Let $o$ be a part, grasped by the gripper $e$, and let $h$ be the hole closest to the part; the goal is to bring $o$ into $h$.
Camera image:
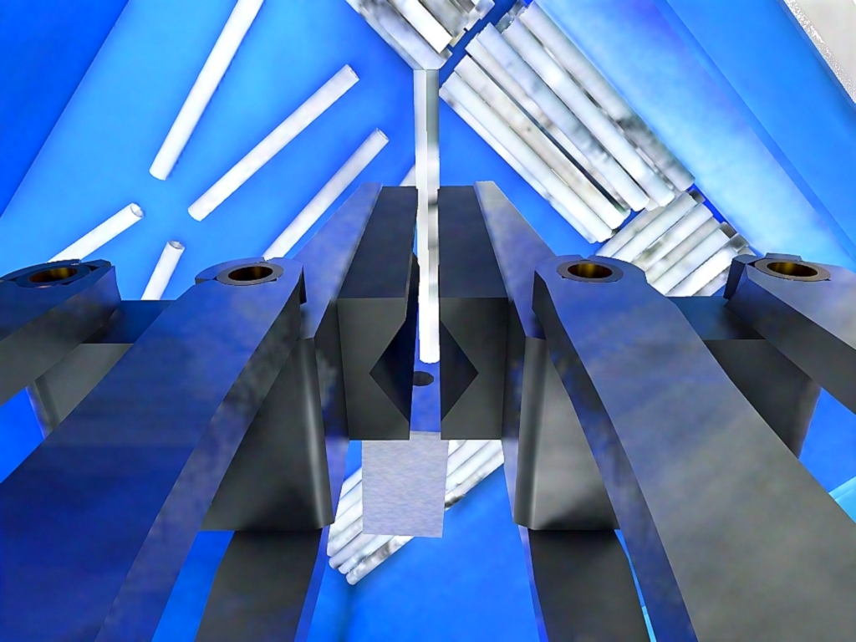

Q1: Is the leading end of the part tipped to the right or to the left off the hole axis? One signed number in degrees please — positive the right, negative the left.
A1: +3
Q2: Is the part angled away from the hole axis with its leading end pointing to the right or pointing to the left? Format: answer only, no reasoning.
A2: right
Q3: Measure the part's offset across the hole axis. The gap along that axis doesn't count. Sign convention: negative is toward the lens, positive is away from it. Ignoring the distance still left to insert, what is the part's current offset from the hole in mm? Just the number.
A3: -2
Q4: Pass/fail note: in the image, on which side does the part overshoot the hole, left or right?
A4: Right
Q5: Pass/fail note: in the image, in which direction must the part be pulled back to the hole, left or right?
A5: Left
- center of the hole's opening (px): (419, 378)
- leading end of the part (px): (430, 357)
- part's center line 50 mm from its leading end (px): (426, 136)
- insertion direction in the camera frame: [-0.04, 0.90, 0.44]
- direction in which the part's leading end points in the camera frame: [0.02, 0.90, 0.43]
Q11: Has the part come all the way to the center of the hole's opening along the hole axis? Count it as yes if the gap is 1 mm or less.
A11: no
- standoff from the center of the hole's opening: 0.007 m
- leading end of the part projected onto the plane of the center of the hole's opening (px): (428, 384)
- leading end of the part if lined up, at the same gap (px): (420, 352)
